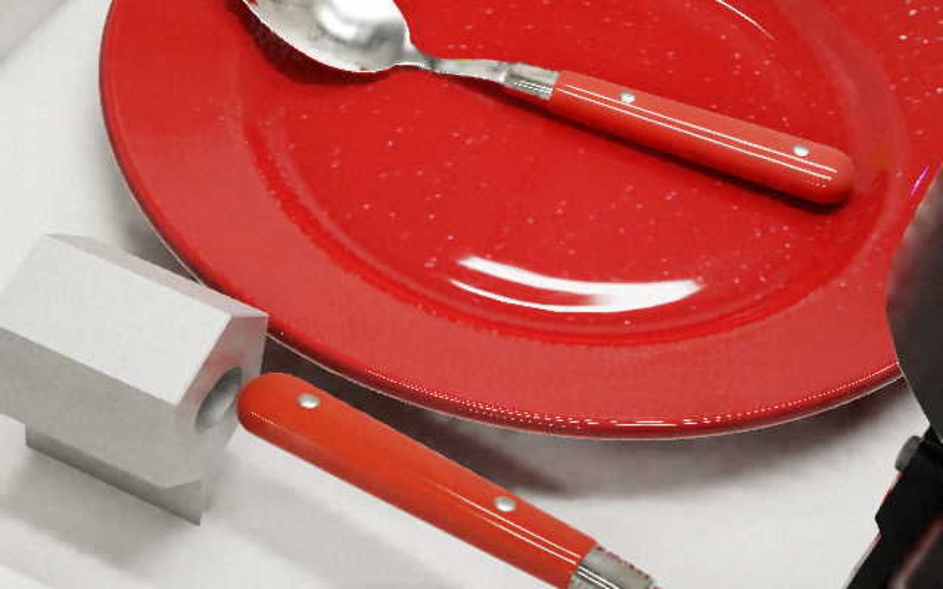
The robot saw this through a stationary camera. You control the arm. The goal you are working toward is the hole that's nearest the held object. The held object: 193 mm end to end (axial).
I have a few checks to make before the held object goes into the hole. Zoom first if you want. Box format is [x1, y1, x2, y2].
[110, 189, 510, 589]
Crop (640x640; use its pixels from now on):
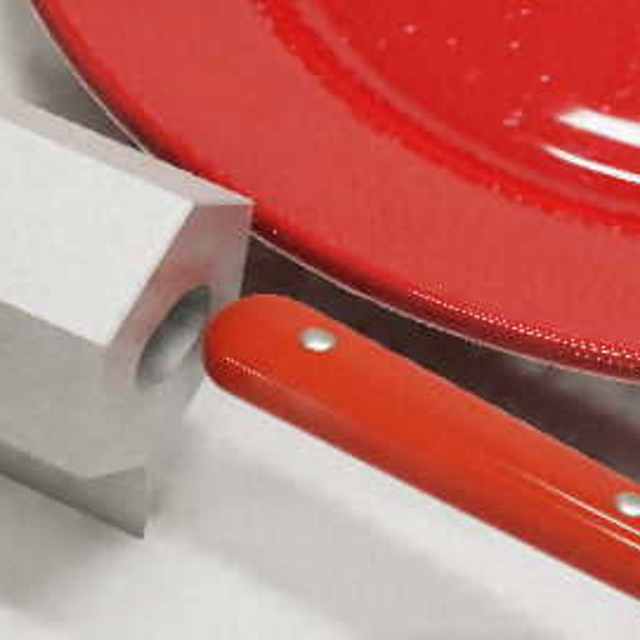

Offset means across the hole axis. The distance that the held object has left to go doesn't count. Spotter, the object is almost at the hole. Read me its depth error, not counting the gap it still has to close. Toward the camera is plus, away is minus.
-11 mm

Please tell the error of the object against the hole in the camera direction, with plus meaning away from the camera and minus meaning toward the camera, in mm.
+11 mm

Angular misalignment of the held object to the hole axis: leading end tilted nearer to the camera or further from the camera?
Further

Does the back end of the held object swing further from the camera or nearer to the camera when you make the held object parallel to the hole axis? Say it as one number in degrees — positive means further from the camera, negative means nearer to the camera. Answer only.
6.7
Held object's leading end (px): [213, 321]
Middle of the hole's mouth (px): [173, 338]
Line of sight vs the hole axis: 70.8°
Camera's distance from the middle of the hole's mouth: 40.8 cm

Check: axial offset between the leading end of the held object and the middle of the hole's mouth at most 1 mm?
Yes
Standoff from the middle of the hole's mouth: 0 mm
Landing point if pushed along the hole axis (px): [211, 320]
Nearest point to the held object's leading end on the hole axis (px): [176, 339]
